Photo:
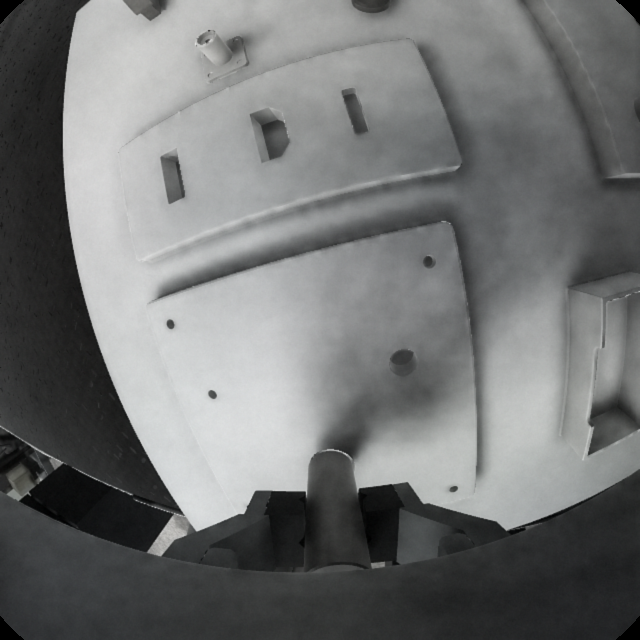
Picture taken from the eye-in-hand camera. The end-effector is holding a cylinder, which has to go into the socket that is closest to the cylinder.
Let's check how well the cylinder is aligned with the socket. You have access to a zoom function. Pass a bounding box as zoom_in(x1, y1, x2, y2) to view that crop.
zoom_in(230, 390, 440, 600)
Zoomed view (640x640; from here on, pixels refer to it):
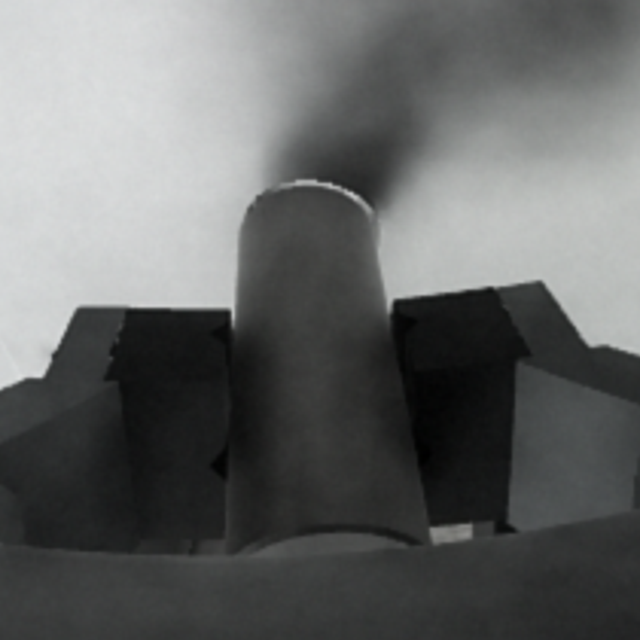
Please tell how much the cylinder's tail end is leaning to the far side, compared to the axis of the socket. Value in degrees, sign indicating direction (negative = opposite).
-8
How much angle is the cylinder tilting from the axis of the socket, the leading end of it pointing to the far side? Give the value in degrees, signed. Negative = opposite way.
+8
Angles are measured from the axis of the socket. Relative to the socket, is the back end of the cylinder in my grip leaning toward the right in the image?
Yes
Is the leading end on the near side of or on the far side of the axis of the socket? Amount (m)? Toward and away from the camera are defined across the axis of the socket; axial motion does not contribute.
0.004 m to the near side
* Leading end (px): (305, 238)
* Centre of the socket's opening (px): (311, 234)
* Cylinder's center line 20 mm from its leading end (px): (313, 348)
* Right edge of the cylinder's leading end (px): (372, 243)
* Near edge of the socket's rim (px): (321, 182)
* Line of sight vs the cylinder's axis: 35°
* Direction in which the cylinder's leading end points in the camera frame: [-0.01, -0.12, 0.99]
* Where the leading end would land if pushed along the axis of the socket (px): (311, 208)
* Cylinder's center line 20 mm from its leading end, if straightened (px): (281, 362)
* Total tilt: 11°
